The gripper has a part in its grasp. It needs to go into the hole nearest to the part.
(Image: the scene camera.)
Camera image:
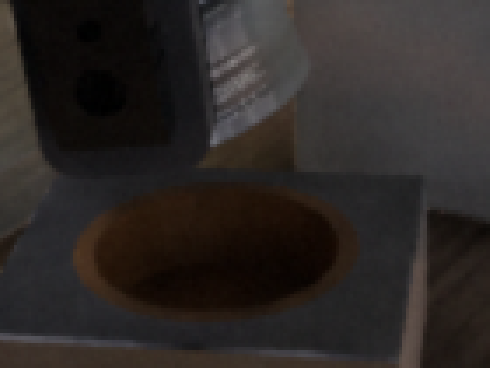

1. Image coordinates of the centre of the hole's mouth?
[216, 246]
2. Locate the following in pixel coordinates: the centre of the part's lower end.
[197, 106]
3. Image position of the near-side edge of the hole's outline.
[220, 310]
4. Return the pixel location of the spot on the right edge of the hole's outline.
[339, 239]
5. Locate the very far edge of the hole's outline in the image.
[213, 190]
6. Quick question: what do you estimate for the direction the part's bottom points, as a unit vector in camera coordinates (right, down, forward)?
[0.37, 0.85, 0.37]
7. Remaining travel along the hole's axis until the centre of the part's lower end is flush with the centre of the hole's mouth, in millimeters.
21.9 mm
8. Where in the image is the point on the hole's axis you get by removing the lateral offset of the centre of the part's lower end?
[209, 108]
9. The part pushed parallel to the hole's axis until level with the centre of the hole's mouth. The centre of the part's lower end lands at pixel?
[205, 245]
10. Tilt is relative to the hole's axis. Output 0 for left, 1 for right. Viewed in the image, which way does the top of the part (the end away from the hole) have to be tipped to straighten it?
1
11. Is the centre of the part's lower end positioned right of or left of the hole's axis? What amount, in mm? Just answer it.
left, 1.6 mm
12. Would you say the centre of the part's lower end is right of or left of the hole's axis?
left
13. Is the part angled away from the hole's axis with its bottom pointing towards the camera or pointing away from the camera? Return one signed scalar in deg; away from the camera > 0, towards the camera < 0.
-3
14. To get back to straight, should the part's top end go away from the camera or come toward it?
Toward
